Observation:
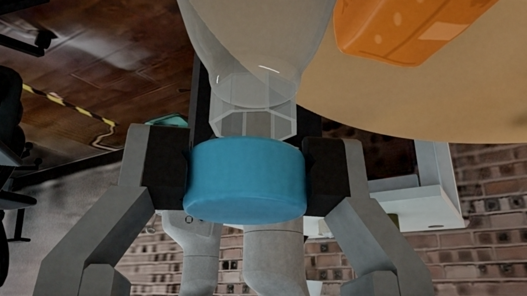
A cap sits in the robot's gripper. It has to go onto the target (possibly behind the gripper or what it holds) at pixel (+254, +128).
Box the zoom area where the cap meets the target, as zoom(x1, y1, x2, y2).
zoom(130, 80, 340, 290)
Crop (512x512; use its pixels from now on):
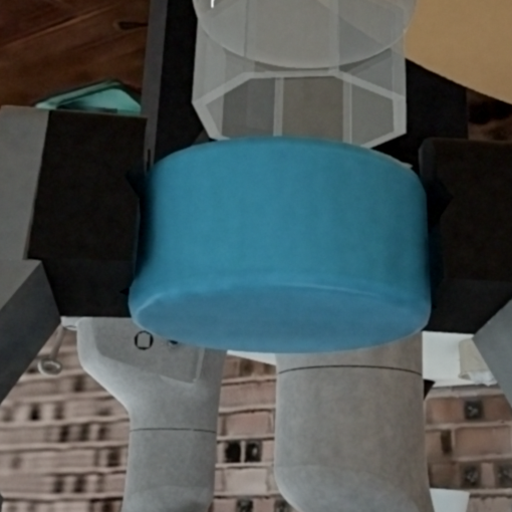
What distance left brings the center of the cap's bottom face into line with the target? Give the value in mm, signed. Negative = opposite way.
-2.0
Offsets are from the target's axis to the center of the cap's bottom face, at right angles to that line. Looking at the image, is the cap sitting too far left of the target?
Yes
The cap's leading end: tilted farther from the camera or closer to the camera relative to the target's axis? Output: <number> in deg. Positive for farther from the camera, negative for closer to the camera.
2
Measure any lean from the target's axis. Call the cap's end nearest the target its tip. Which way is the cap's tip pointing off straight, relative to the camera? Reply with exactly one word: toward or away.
away
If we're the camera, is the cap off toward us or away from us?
toward us
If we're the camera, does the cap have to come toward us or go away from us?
away from us
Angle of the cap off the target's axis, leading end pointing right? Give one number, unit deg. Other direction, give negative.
0
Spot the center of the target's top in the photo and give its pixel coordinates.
(303, 118)
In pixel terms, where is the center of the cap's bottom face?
(283, 190)
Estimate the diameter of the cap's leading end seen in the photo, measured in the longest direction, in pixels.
285
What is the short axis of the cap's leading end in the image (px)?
105
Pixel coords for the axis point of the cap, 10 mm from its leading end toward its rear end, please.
(281, 279)
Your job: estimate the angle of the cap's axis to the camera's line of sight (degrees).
69
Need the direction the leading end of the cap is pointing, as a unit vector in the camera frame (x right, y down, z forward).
[0.00, -0.92, 0.39]
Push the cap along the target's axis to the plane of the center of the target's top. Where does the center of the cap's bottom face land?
(286, 108)
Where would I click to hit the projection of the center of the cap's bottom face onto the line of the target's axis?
(301, 198)
